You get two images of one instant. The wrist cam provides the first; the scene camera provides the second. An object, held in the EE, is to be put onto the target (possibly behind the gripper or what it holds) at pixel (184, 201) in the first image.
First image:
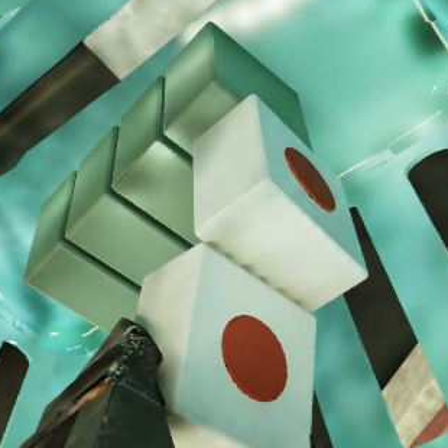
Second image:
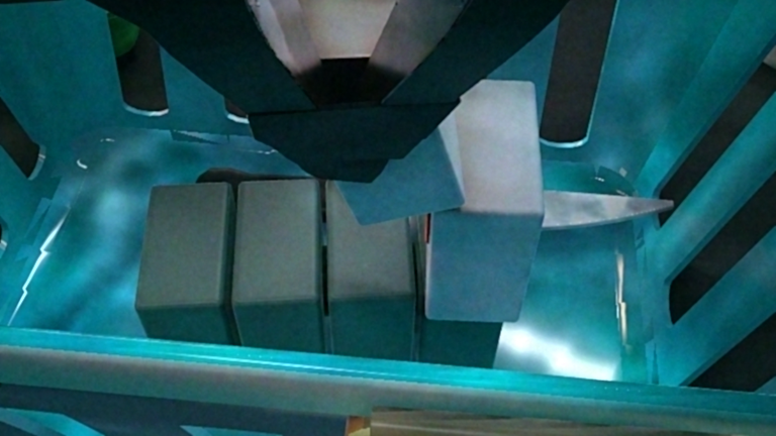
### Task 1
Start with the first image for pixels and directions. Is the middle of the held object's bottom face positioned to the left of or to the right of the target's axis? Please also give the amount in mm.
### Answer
Right, 10.1 mm

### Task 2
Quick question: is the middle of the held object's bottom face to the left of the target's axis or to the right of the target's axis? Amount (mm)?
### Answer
Right, 10.1 mm

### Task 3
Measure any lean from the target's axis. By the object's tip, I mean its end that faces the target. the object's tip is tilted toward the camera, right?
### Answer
yes

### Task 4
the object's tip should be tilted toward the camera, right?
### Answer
no

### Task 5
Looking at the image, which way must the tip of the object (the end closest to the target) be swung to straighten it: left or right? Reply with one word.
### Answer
left

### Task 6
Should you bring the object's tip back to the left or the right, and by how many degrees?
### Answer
The left, 9°

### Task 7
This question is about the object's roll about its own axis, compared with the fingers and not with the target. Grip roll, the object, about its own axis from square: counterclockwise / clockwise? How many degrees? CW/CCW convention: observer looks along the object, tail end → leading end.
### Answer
0°
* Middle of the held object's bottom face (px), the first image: [230, 295]
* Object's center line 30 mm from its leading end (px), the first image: [214, 418]
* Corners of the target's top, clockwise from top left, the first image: [156, 138], [259, 214], [210, 258], [108, 188]
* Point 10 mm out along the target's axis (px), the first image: [185, 223]
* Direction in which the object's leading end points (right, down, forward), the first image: [0.18, -0.78, 0.60]
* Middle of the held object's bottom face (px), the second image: [406, 143]
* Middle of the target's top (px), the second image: [368, 233]
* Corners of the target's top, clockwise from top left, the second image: [325, 176], [406, 173], [417, 296], [327, 300]
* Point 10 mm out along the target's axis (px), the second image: [368, 206]
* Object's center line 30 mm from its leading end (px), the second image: [360, 35]
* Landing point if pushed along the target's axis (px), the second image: [401, 257]
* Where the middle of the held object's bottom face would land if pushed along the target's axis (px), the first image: [223, 199]

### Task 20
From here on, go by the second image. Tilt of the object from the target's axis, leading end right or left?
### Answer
Right
